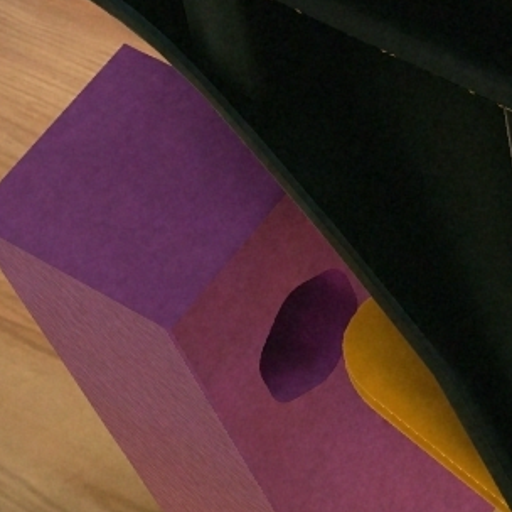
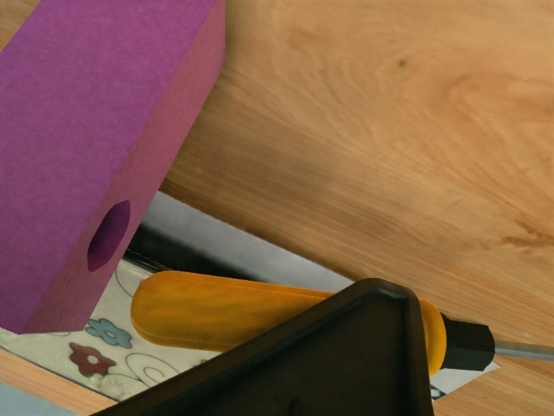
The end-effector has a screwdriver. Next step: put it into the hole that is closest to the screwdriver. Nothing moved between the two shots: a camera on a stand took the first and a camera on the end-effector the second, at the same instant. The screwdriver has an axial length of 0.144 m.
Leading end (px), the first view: (361, 313)
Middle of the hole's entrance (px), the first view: (309, 335)
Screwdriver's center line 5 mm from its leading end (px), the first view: (391, 337)
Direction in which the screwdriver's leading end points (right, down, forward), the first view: [-0.75, -0.57, 0.33]
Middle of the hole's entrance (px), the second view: (110, 235)
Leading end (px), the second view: (132, 303)
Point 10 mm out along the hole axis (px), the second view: (149, 251)
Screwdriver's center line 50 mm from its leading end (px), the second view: (340, 328)
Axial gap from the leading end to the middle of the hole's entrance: 12.2 mm
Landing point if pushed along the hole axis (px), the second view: (82, 282)
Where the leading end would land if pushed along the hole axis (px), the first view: (289, 275)
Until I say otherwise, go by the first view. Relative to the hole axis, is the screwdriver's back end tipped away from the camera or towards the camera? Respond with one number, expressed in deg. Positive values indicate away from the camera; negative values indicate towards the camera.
12
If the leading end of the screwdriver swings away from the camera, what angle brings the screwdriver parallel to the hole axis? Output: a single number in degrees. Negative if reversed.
12
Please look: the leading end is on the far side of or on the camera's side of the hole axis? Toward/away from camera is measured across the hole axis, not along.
Camera's side
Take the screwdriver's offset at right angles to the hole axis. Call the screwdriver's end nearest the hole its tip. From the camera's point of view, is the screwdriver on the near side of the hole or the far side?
The near side.
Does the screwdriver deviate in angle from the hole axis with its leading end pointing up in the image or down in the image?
Up
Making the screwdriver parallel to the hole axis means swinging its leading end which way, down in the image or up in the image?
Down
